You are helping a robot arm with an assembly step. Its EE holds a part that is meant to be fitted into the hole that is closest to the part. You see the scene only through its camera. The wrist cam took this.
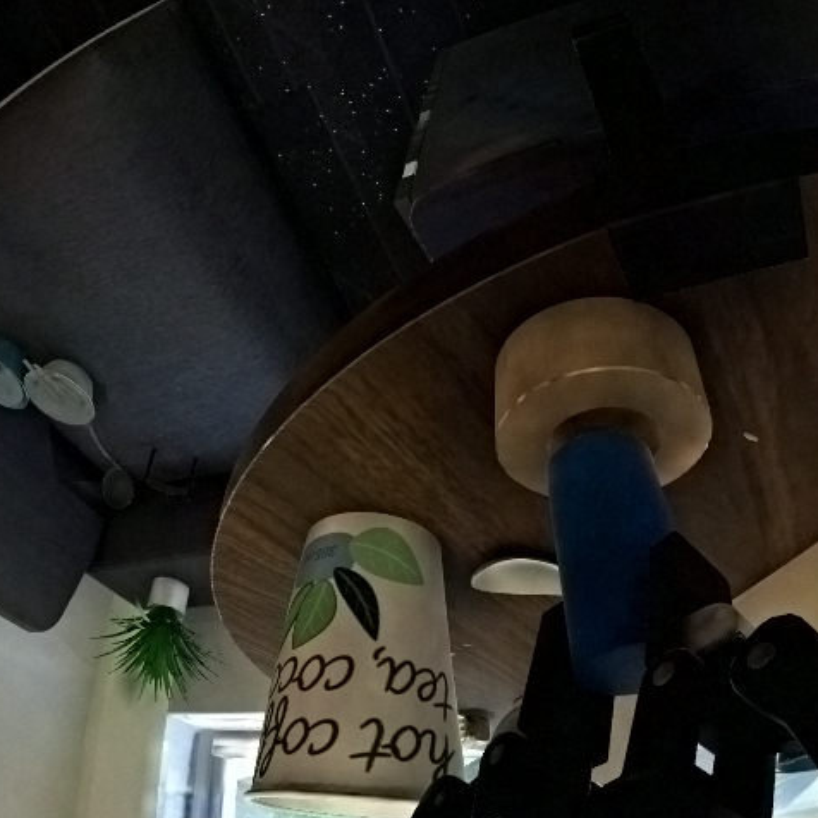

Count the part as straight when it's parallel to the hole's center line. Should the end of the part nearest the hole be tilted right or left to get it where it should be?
right
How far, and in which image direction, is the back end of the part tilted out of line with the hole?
4° to the right
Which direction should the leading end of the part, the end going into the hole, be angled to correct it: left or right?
right
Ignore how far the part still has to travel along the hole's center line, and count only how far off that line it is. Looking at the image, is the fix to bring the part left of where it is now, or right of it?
The fix is to bring it right.
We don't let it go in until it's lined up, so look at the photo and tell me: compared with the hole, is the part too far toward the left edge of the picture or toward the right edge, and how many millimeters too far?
Toward the left edge, 2.2 mm
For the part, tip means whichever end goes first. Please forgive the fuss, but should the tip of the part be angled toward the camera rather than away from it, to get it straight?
Yes
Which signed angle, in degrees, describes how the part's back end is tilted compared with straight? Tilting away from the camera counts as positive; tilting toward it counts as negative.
-6°
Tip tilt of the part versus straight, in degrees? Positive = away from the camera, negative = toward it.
+6°
